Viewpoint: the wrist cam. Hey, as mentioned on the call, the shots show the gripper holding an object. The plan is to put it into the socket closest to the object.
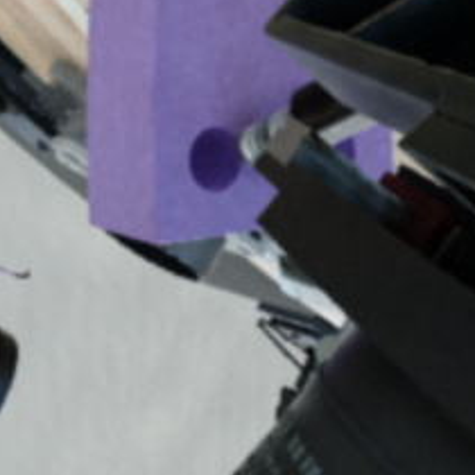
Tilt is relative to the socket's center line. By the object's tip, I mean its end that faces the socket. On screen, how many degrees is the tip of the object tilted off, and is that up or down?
22°, down
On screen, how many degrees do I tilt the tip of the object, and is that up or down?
22°, up
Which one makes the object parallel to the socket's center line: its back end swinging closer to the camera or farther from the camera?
Closer
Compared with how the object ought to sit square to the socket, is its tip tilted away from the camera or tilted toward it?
Toward it
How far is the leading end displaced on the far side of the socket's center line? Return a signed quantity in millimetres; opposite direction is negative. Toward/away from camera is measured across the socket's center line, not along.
+9.8
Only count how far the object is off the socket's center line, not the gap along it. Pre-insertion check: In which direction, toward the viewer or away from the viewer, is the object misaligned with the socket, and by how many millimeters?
Away from the viewer, 9.8 mm
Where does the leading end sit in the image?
[251, 148]
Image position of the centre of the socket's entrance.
[216, 159]
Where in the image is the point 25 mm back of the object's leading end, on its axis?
[317, 115]
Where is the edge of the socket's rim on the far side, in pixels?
[241, 161]
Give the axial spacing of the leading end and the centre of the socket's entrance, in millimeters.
2.8 mm
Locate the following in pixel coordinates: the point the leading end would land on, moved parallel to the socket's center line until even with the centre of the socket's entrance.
[244, 148]
